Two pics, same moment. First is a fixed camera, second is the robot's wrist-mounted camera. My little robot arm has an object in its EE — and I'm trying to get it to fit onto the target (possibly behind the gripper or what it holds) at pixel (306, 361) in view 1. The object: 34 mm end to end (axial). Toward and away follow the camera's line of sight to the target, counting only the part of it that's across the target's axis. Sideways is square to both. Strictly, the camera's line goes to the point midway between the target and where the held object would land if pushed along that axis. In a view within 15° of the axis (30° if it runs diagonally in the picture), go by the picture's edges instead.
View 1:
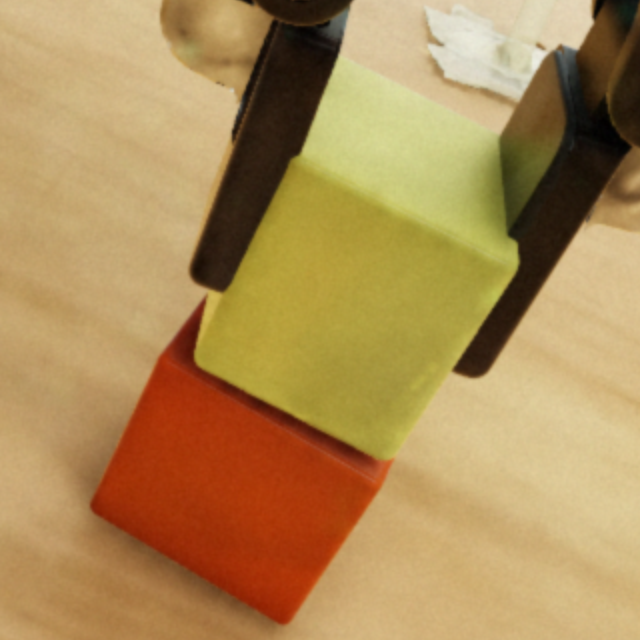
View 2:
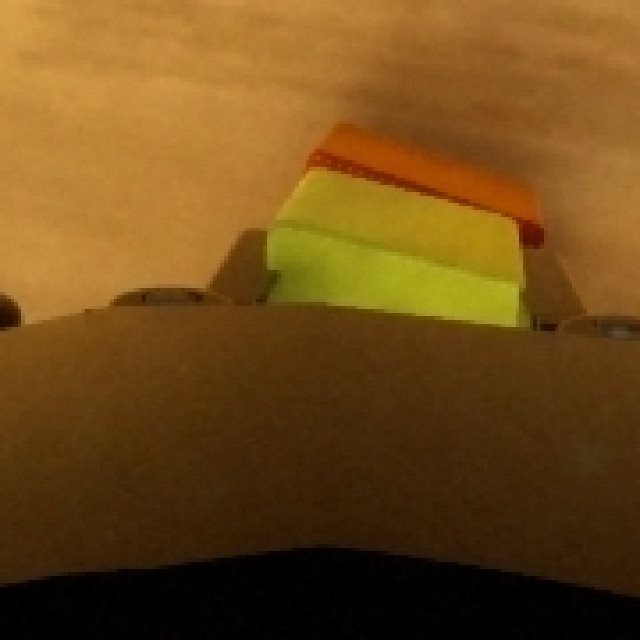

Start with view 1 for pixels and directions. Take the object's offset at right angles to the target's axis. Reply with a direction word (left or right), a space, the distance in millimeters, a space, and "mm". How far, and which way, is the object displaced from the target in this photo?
left 2 mm

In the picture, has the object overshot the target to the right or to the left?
It has overshot to the left.
